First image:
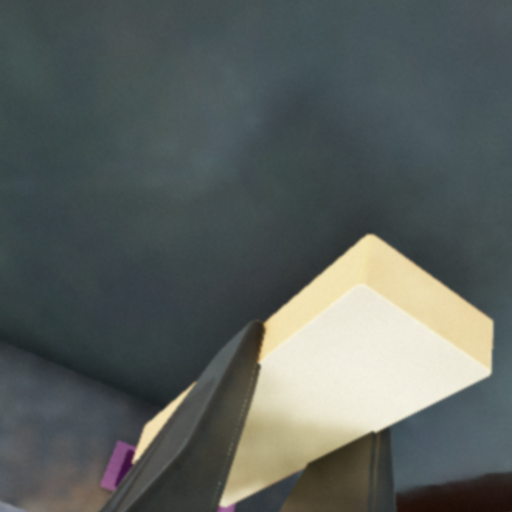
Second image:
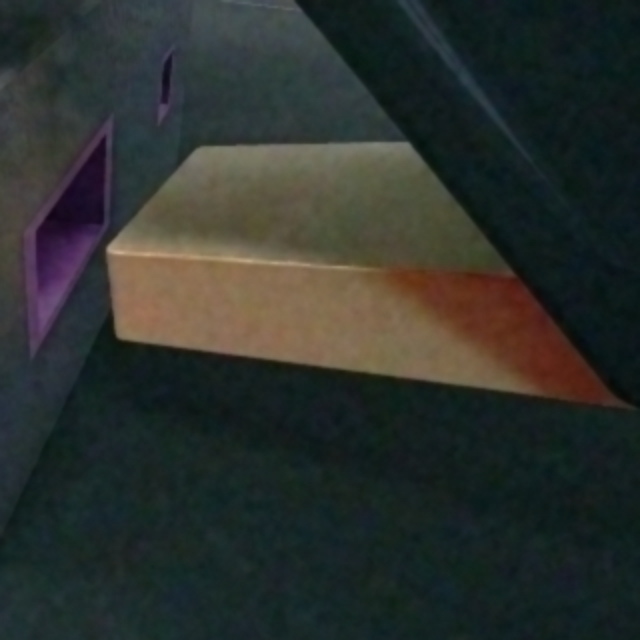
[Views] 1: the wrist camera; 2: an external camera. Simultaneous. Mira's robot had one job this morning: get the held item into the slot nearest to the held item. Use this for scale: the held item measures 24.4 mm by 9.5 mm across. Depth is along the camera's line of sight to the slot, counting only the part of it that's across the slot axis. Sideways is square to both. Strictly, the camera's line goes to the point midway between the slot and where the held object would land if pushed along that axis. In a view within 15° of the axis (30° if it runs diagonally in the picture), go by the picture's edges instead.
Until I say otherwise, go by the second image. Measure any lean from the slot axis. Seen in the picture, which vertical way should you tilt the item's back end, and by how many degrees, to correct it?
Down, 2°
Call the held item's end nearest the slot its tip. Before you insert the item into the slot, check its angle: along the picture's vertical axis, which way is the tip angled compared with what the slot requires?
Down
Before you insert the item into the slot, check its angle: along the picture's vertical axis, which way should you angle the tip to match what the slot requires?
Up
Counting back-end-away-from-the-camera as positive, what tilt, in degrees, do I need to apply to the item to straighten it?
13 degrees
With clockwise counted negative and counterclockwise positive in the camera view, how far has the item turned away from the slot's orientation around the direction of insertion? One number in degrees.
+2°
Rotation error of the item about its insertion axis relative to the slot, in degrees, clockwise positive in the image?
-2
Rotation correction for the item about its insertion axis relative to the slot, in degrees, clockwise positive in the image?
+2
